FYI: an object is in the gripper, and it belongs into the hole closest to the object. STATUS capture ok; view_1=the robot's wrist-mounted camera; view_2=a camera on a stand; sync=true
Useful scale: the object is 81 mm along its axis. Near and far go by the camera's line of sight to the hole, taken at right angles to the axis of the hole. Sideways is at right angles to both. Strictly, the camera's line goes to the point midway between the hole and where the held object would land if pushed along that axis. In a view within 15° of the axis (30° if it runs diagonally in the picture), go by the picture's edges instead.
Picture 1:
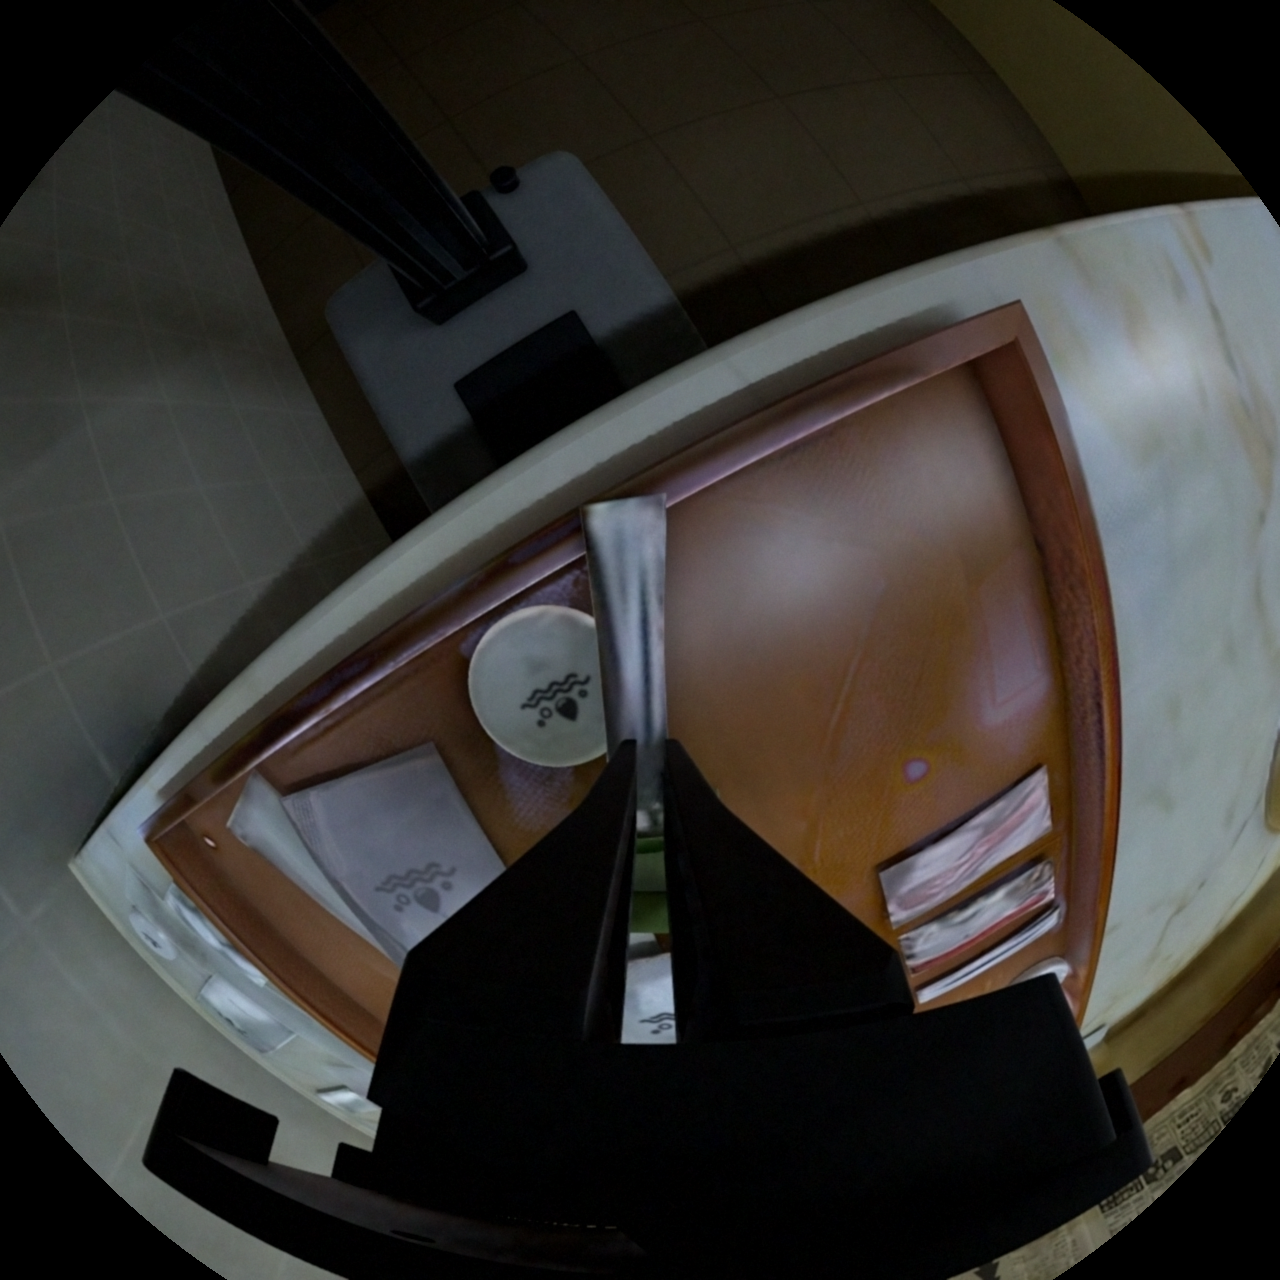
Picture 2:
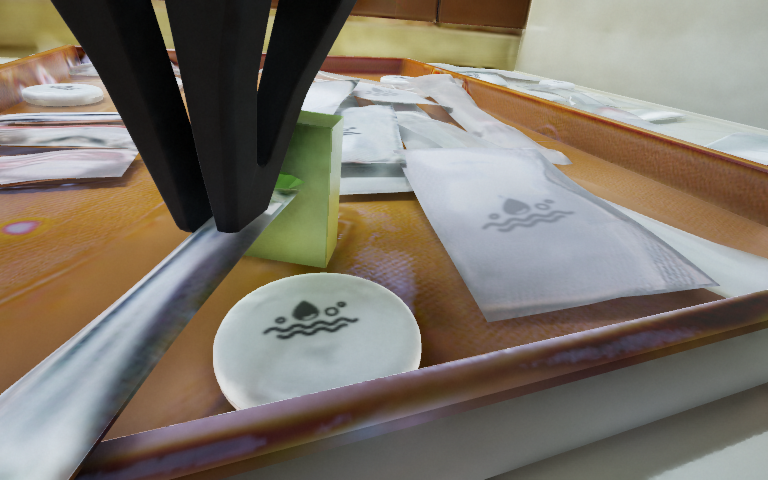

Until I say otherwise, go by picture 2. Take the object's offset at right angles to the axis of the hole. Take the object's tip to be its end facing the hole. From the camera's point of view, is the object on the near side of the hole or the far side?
The far side.

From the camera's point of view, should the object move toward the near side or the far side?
Toward the near side.

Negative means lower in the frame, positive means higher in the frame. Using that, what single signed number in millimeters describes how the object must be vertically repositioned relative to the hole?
+1.2 mm

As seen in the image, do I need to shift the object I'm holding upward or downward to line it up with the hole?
upward

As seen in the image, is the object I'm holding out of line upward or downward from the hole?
downward
